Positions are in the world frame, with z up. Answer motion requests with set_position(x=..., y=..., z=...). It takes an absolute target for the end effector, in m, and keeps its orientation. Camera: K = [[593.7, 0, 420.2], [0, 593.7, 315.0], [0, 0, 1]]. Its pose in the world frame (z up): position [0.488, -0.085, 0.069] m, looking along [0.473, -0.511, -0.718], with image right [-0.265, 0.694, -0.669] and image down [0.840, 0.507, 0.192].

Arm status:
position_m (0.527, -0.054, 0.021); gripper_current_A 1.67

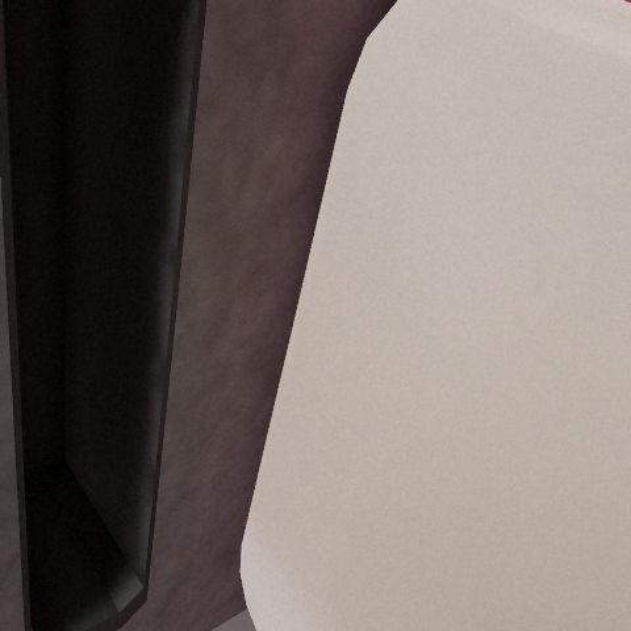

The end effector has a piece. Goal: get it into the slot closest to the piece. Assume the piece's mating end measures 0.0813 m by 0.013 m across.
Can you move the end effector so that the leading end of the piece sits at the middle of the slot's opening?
set_position(x=0.532, y=-0.063, z=0.040)
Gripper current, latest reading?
1.67 A
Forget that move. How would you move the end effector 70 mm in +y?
set_position(x=0.527, y=0.016, z=0.021)
